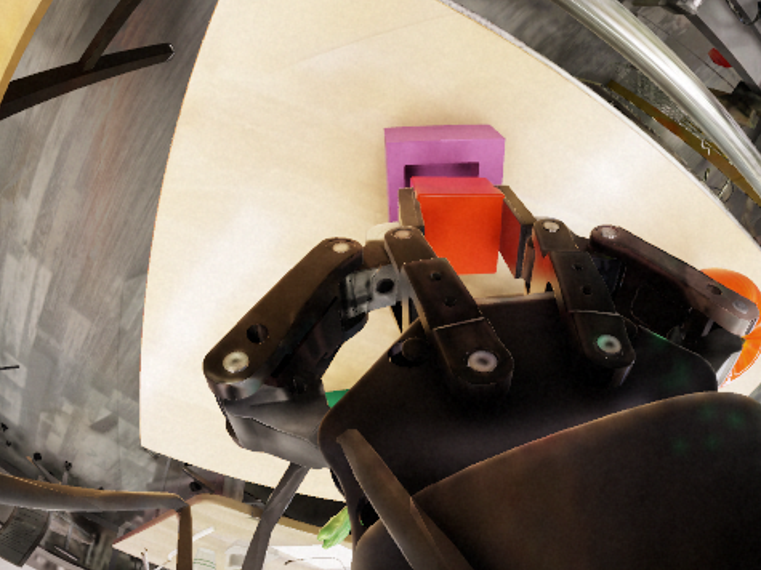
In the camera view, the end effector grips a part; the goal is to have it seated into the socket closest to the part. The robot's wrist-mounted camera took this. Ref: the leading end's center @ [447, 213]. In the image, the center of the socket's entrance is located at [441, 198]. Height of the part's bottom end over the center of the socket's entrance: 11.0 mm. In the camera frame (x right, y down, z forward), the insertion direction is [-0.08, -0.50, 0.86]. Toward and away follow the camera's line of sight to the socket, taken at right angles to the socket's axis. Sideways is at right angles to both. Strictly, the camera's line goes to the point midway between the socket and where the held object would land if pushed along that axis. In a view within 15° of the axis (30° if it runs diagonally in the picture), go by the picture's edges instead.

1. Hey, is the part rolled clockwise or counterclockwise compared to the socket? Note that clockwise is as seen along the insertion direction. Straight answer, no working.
clockwise
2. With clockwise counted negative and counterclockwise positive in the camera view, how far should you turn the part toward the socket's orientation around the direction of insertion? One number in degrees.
+3°
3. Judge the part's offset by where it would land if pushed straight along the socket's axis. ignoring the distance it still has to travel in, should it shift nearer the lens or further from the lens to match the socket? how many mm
nearer the lens, 2.4 mm
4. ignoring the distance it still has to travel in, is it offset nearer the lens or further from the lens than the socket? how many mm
further from the lens, 2.4 mm
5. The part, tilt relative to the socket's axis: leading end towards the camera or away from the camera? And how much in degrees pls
away, 8°
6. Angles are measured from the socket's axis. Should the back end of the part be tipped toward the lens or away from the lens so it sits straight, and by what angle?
Away from the lens, 8°
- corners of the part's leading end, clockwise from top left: [410, 176], [486, 177], [480, 247], [408, 248]
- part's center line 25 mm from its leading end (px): [458, 235]
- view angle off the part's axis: 21°
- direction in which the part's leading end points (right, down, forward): [-0.07, -0.38, 0.92]
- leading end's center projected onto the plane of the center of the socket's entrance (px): [442, 202]
